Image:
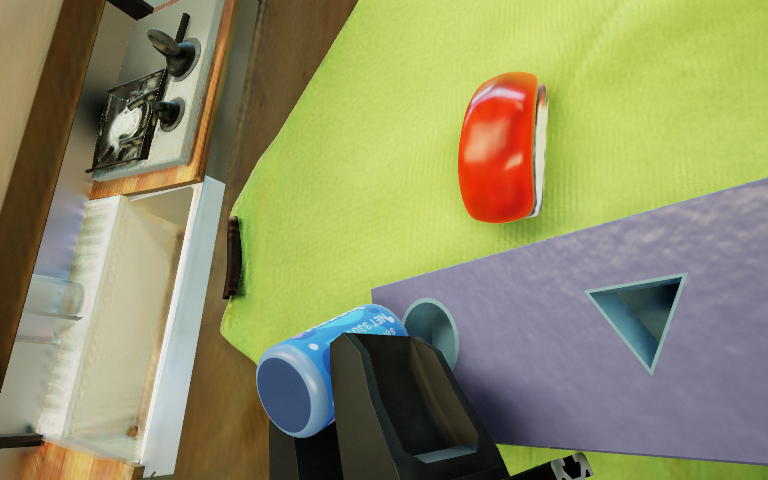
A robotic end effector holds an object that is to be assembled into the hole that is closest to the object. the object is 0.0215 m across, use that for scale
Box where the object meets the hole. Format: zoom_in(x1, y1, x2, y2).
zoom_in(180, 150, 510, 480)
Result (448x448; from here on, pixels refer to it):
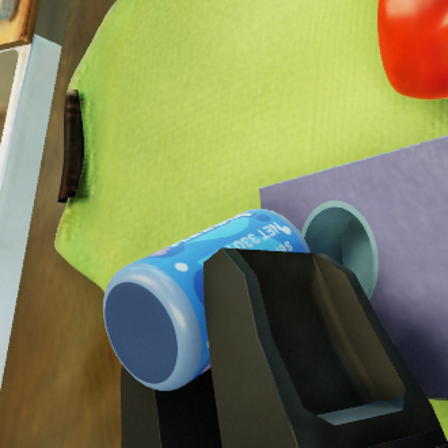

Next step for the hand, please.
Tilt the object's tail end 16.9° up in the image and 11.5° farther from the camera, pivoting on its leading end. Move the object 1.5 mm down in the image and 0.7 mm closer to the camera. Then guide it straight in.

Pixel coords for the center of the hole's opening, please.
[335, 258]

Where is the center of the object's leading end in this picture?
[275, 256]

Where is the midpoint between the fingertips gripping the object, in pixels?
[216, 287]

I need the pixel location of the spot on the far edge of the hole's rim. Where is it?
[302, 261]

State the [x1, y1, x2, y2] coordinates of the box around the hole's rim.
[302, 207, 373, 311]

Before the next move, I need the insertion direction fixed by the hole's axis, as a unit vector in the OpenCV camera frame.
[0.78, 0.07, 0.62]

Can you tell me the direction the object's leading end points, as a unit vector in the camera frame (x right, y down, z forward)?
[0.59, -0.18, 0.79]

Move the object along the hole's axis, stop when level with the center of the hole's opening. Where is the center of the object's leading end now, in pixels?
[333, 252]

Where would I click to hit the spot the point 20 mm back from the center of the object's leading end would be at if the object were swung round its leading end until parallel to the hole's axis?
[192, 262]

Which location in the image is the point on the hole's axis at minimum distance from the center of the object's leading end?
[278, 263]
